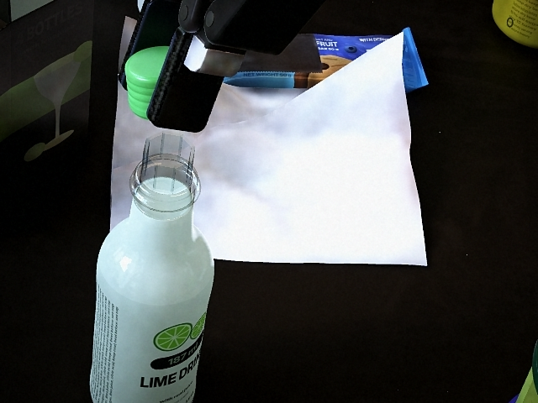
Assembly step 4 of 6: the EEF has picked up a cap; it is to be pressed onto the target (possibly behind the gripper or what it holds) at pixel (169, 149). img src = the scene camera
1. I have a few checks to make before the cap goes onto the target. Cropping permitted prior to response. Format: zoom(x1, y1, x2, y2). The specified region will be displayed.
zoom(50, 30, 220, 200)
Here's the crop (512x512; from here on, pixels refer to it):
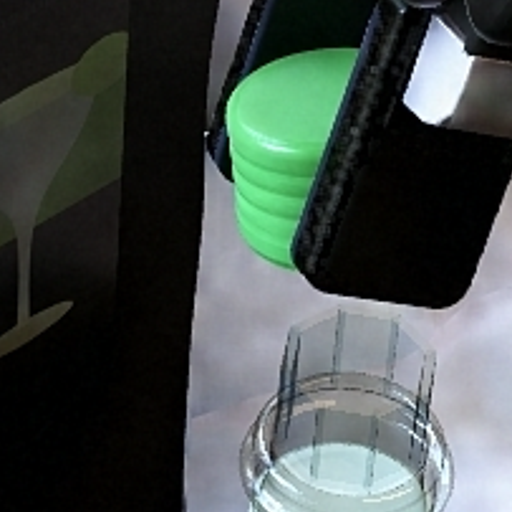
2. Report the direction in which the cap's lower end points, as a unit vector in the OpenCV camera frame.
[0.05, 0.81, 0.59]
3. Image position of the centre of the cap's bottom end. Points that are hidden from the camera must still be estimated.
(343, 221)
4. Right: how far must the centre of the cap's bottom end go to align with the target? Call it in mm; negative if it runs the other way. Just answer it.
3.9
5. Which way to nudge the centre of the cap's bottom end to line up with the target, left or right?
Right
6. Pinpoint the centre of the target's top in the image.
(359, 360)
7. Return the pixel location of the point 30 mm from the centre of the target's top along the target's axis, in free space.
(379, 185)
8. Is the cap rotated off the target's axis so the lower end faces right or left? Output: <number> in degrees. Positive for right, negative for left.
10
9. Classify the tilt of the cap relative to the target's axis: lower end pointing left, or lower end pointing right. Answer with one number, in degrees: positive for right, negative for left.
10
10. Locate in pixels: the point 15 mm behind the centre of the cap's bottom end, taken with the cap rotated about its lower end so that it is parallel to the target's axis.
(352, 129)
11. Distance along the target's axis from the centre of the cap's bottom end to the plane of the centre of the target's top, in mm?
26.7 mm
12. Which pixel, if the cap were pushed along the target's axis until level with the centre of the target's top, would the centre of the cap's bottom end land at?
(326, 375)
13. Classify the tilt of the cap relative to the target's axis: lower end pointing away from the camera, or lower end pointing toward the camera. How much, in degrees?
Toward, 11 degrees
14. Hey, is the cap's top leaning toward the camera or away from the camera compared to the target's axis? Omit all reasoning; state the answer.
Away
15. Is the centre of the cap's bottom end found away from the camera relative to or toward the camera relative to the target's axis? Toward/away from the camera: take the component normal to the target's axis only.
Toward
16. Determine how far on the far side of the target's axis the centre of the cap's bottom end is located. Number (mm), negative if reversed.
-3.5
